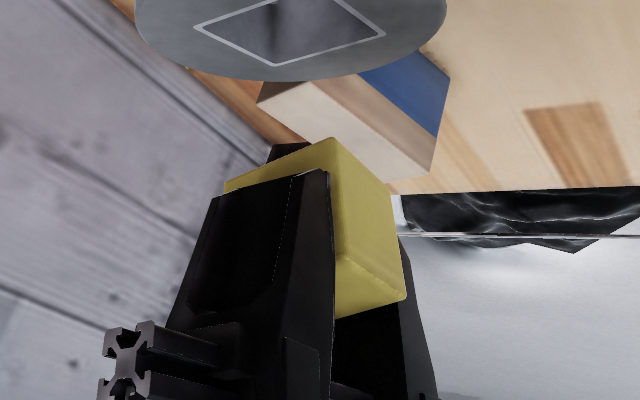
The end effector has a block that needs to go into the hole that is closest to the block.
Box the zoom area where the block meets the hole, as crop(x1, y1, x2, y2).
crop(130, 0, 460, 330)
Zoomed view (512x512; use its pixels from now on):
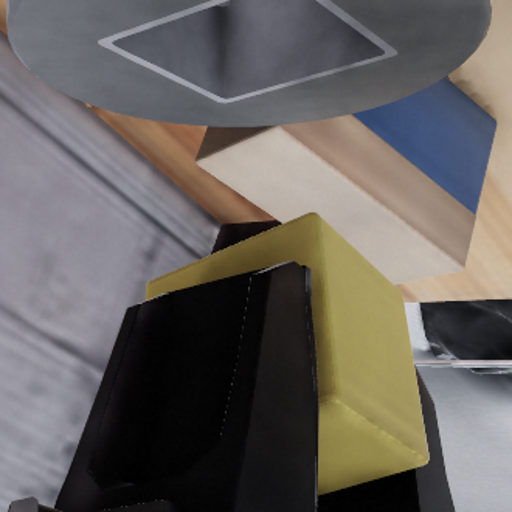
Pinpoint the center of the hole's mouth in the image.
(252, 48)
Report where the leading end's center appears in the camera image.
(277, 285)
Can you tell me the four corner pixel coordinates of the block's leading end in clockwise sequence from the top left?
(142, 280), (314, 205), (404, 291), (247, 349)
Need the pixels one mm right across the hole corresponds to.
6.5
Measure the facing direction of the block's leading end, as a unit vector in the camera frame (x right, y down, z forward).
[-0.08, -0.86, 0.51]
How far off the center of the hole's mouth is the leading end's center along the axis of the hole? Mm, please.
37.4 mm
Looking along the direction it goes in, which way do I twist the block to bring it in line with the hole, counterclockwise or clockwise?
Twist it 2° counterclockwise.
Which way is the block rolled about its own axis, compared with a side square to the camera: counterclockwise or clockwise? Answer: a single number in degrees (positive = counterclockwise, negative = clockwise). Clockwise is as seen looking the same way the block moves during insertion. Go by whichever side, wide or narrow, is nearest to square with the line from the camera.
+30
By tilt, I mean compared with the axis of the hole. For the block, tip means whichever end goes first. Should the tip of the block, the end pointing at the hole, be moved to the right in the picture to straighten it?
Yes
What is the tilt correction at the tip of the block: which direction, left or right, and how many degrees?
Right, 2°
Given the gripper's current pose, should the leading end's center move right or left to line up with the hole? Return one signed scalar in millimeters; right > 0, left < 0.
-2.1
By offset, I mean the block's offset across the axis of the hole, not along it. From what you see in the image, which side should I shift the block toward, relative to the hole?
The left
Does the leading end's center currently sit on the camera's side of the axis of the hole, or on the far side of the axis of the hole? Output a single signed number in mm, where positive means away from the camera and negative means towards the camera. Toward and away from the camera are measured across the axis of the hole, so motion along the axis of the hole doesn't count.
+0.8
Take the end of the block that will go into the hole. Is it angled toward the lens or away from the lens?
Away from the lens
